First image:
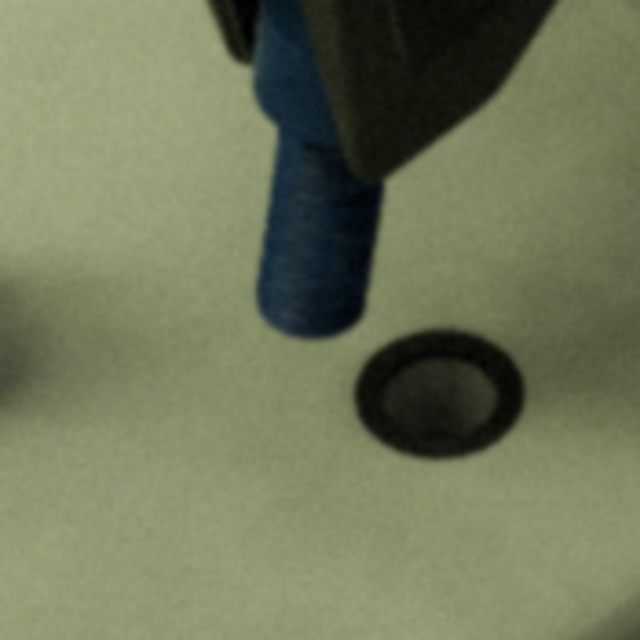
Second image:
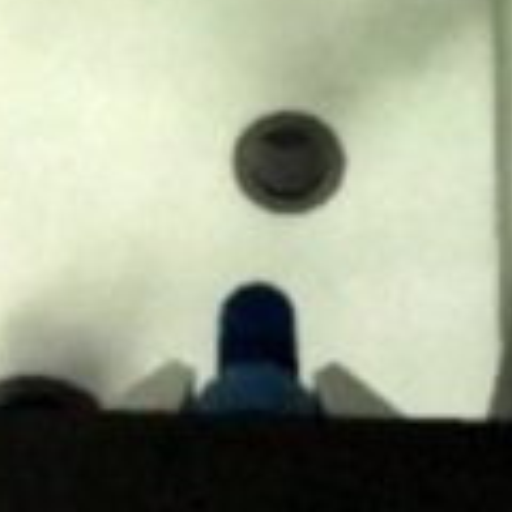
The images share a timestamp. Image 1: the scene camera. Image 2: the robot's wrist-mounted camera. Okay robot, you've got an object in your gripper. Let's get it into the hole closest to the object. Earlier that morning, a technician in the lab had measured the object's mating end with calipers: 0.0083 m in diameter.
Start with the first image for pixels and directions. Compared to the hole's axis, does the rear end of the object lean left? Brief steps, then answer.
Leading end at (309,302)
10 mm back along its center line: (323,200)
If it were straight, that would be at (304,211)
The difference has a component of 19.2 px right
At about 13.84 px/mm, that's 19.2 / 13.84 = 1.4 mm
Its rear end leans asin(1.4 / 10) = 8° that way, so its leading end points left
So: no
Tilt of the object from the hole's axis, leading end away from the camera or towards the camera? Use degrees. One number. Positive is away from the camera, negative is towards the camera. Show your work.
If it were straight, the object would be seen about 41° from end-on
It's seen about 48° from end-on
Its rear end leans 48 - 41 = 7° away from the camera, so its leading end points towards the camera
So: -7
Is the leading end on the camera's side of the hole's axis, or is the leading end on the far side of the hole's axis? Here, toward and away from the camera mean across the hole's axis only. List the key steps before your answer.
The first image: leading end at (309,302), hole at (439,393)
The second image: leading end at (257,318), hole at (288,163)
Let g be the gap along the axis, d the offset away from the first image's camera, and s the offset to the right in the first image
s ≈ -9.4 mm
In the first image it looks 6.9 mm out along the axis: 0.65 g + 0.76 d + 0.01 s = 6.9
In the second image it looks 15.1 mm out along the axis: 0.54 g - 0.51 d - 0.67 s = 15.1
Solving: g = 13.8 mm, d = -2.6 mm
So: camera's side
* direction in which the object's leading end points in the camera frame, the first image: [-0.06, 0.70, 0.71]
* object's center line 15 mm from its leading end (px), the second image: (255,397)
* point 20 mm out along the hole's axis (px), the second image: (291,279)
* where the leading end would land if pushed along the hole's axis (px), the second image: (258,235)
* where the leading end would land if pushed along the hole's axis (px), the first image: (316,423)
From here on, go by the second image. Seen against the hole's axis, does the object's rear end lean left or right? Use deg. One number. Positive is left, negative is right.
1
